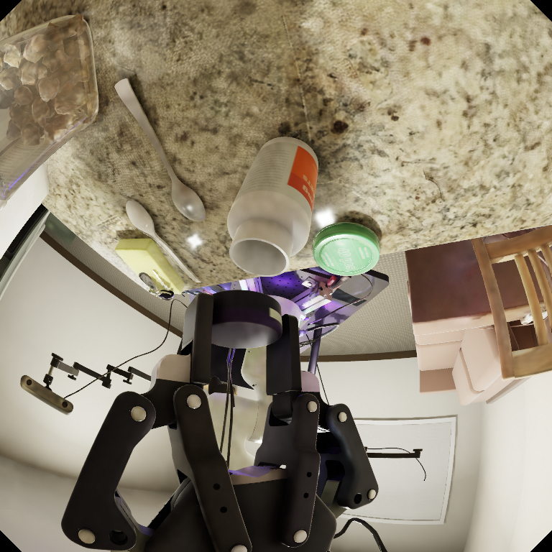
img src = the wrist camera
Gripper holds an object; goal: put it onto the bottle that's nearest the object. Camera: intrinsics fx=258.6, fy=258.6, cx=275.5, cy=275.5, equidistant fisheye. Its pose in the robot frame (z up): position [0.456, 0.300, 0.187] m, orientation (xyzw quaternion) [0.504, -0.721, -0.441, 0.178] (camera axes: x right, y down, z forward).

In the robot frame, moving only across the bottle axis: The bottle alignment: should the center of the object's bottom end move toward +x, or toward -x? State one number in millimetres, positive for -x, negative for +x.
-0.2
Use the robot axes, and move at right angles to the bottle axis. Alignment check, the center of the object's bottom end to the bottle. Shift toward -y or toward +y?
-y
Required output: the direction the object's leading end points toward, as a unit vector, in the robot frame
[0.11, 0.20, -0.97]
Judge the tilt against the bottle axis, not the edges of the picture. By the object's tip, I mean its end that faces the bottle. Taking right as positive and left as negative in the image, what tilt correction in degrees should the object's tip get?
13.0°
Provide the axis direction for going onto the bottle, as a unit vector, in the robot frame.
[0.00, 0.00, -1.00]
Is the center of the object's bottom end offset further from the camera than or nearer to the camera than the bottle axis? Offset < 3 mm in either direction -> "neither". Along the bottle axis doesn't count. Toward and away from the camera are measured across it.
neither
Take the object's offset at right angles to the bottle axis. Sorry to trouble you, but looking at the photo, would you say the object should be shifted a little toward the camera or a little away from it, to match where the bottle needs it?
toward
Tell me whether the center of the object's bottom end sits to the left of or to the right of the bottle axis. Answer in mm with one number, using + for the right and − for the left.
-1.7
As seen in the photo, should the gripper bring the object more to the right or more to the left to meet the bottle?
It should bring it more to the right.
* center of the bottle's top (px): (258, 258)
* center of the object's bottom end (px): (240, 309)
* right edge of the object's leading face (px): (279, 312)
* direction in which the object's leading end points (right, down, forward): [-0.04, -0.84, 0.55]
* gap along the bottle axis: 31.4 mm
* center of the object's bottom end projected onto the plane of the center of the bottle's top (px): (255, 259)
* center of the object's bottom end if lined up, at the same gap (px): (244, 309)
